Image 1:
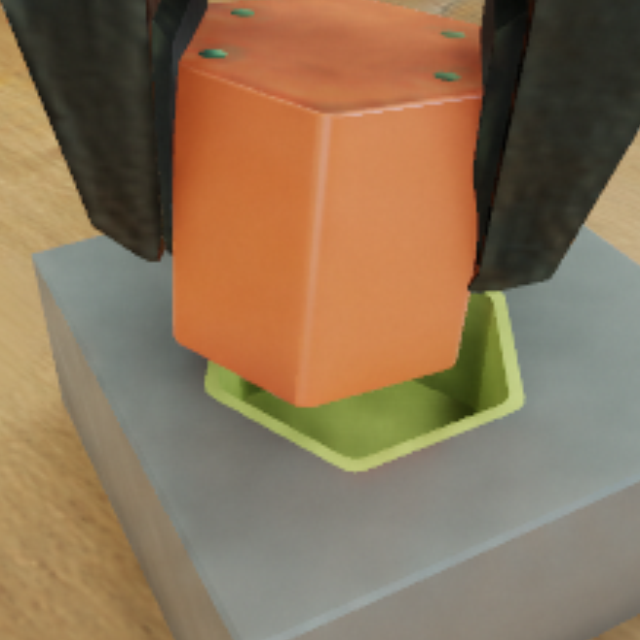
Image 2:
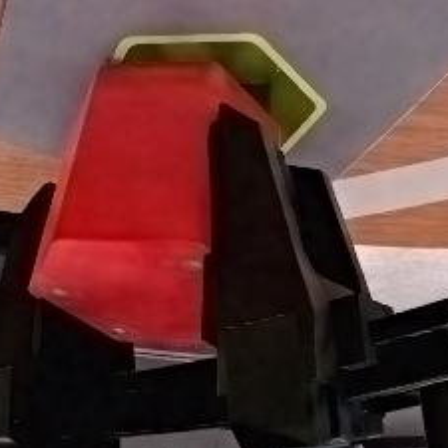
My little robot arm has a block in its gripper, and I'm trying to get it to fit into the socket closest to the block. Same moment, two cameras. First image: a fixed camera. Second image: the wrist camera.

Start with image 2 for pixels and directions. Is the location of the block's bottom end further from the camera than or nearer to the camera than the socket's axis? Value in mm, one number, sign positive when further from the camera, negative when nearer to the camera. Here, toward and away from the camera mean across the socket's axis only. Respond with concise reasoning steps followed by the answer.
Image 2: leading end at (173, 131), socket at (205, 110)
Image 1: leading end at (314, 310), socket at (359, 341)
Let g be the gap along the axis, d the offset away from image 2's camera, and s the offset to the right in image 2
s ≈ -6.0 mm
In image 2 it looks 5.1 mm out along the axis: 0.8 g + 0.6 d + 0.02 s = 5.1
In image 1 it looks 4.2 mm out along the axis: 0.77 g - 0.48 d - 0.43 s = 4.2
Solving: g = 4.1 mm, d = 3.2 mm
Answer: 3.2
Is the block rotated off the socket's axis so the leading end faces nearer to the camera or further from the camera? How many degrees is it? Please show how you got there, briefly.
If it were straight, the block would be seen about 55° from end-on
It's seen about 49° from end-on
Its rear end leans 55 - 49 = 6° nearer to the camera, so its leading end points further from the camera
Answer: 6 degrees further
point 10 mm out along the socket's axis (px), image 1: (362, 286)
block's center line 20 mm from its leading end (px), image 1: (325, 185)
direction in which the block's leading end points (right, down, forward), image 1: [-0.06, 0.83, 0.55]
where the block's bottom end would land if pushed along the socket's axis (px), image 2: (175, 115)
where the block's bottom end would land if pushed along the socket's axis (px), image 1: (314, 332)
